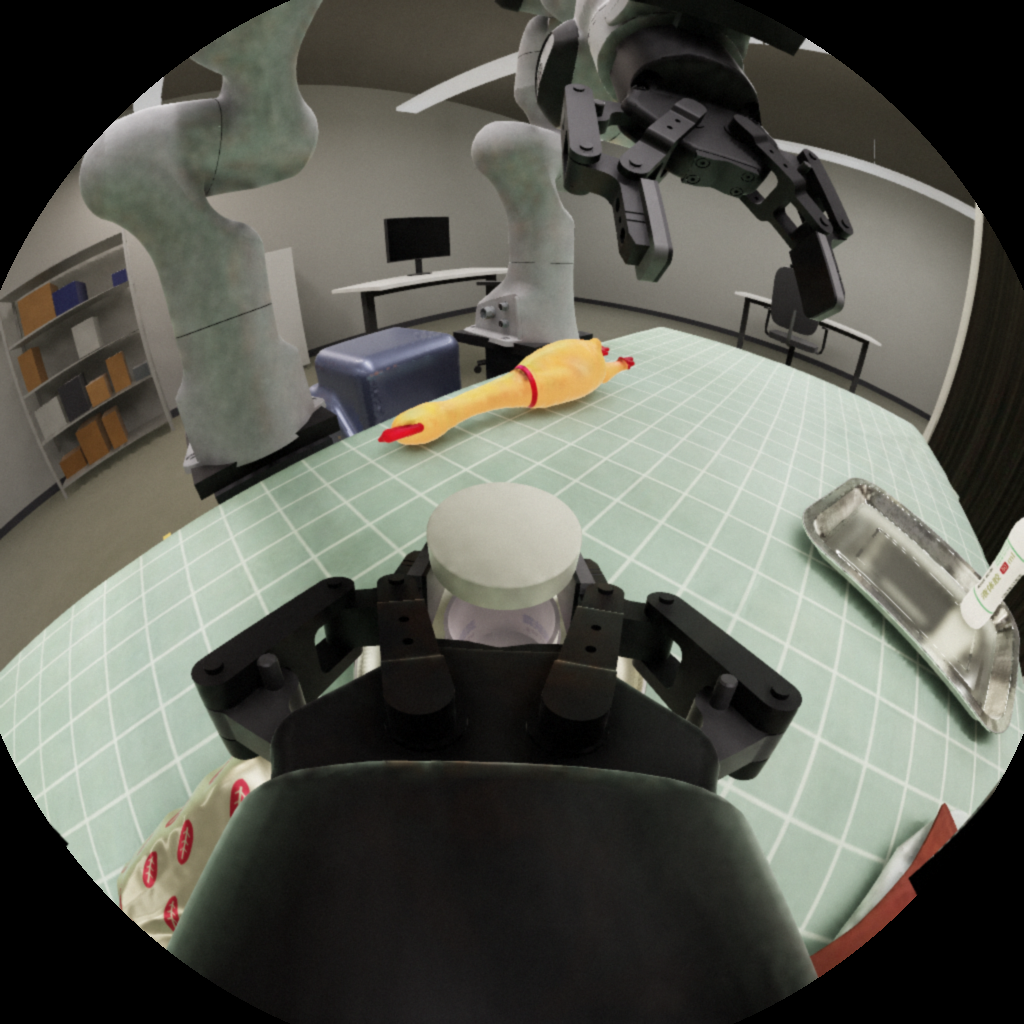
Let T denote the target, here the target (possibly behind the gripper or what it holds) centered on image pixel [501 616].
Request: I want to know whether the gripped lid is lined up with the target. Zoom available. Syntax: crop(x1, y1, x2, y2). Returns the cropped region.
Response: crop(350, 430, 650, 730)
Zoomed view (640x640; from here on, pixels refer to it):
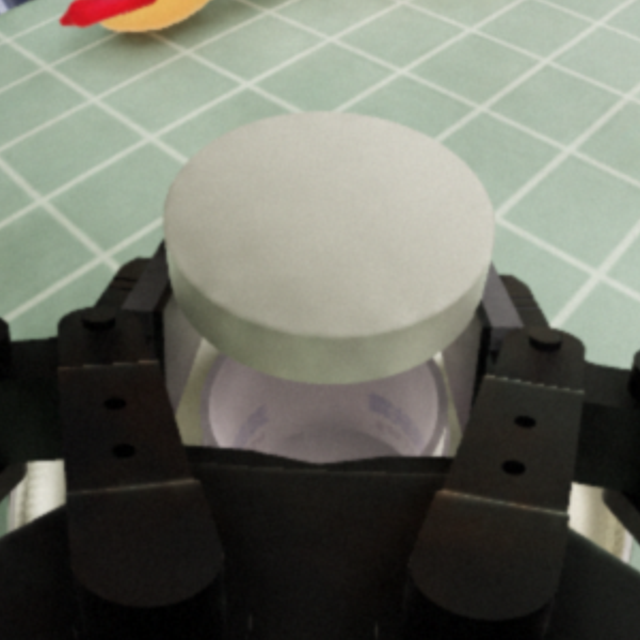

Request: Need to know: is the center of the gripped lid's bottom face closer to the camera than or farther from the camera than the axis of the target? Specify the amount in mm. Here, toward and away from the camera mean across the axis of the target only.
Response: 10 mm farther

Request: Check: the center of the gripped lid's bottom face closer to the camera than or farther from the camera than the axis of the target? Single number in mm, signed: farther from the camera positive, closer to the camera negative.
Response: 10

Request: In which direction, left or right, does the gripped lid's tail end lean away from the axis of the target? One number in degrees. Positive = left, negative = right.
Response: -3.3

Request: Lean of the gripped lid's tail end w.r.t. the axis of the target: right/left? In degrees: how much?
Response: 3.3 degrees right

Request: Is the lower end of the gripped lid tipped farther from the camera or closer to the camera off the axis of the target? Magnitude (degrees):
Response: 0.5 degrees farther

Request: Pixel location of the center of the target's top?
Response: [323, 398]

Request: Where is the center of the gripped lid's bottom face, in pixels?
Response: [327, 256]

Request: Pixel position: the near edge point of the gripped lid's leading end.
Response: [333, 385]

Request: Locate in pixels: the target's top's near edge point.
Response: [327, 509]

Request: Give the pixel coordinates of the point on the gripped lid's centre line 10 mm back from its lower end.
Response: [329, 212]

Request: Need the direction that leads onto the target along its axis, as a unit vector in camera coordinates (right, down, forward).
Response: [0.01, 0.78, 0.63]

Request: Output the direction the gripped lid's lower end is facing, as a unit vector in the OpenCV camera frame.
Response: [-0.05, 0.77, 0.63]

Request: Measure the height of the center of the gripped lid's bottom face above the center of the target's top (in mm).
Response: 26

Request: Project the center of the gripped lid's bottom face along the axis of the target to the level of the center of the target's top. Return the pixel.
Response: [330, 354]

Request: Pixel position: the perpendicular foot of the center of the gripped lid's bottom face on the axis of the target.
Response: [318, 303]
